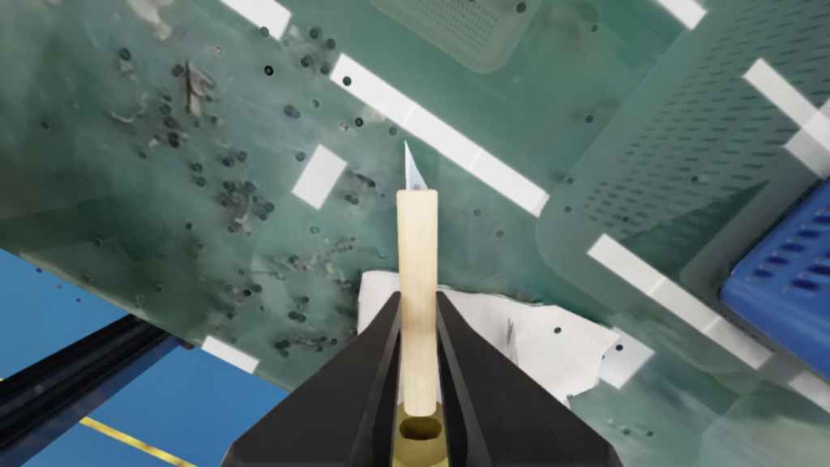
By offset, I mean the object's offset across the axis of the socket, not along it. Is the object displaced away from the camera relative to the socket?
No
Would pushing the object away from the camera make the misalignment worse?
No
